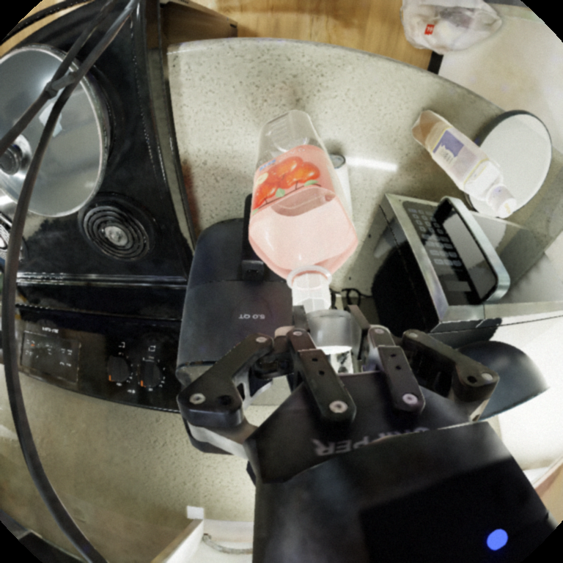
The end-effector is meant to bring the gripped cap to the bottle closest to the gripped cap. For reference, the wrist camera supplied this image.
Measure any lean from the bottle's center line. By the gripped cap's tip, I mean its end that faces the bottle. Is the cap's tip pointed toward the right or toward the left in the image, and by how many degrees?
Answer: Toward the right, 3°
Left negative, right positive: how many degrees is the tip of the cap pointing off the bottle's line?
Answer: 3°
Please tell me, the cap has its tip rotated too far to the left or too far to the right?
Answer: Too far to the right.
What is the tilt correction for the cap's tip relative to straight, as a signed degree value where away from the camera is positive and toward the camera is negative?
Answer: +10°
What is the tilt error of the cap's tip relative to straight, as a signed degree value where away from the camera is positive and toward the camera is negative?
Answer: -10°
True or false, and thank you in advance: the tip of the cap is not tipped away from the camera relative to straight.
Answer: True
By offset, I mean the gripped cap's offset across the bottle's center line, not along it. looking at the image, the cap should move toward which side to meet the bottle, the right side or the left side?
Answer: the left side
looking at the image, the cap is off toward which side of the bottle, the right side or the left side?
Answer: the right side
